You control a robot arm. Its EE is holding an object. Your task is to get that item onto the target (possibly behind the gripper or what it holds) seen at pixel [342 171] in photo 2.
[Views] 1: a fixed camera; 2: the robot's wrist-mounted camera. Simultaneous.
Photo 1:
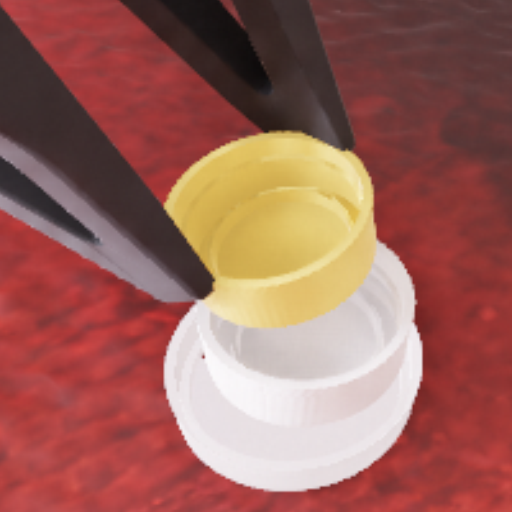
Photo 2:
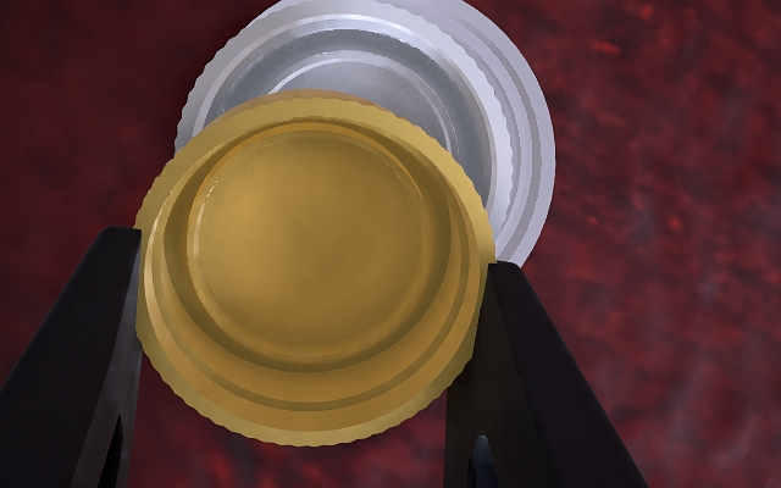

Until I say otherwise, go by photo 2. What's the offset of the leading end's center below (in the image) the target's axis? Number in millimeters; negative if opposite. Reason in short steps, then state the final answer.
Leading end at [309, 237], target at [342, 171]
Gap along the axis ≈ 4.2 mm
Pushed straight on, it lands at [313, 231]
Its miss has a component of 59.3 px toward the bottom of the picture
Scale that way ≈ 9.63 px/mm
Offset = 59.3 / 9.63 = 6.2 mm
=> 6.2

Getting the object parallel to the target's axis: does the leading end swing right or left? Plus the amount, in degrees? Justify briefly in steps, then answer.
Leading end at [309, 237]
10 mm back along its center line: [314, 270]
If it were straight, that would be at [299, 255]
The difference has a component of 14.3 px right
At about 11.24 px/mm, that's 14.3 / 11.24 = 1.3 mm
Its rear end leans asin(1.3 / 10) = 7° that way, so its leading end points left
=> Right, 7 deg

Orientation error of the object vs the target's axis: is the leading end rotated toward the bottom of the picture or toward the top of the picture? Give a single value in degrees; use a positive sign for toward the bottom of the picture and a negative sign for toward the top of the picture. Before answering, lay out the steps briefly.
Leading end at [309, 237]
10 mm back along its center line: [314, 270]
If it were straight, that would be at [299, 255]
The difference has a component of 15.5 px toward the bottom of the picture
At about 11.04 px/mm, that's 15.5 / 11.04 = 1.4 mm
Its rear end leans asin(1.4 / 10) = 8° that way, so its leading end points toward the top of the picture
=> -8
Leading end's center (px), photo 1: [286, 255]
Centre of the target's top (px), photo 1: [308, 299]
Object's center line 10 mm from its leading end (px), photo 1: [272, 217]
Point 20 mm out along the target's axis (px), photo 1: [308, 216]
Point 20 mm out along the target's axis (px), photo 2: [329, 194]
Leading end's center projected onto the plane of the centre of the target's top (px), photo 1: [287, 272]

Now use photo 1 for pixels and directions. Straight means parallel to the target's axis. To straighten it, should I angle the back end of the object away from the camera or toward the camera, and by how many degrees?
Away from the camera, 2 degrees

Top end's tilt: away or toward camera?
toward

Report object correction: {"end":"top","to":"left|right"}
{"end":"top","to":"right"}

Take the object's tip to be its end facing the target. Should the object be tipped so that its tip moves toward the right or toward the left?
Its tip should move toward the left.
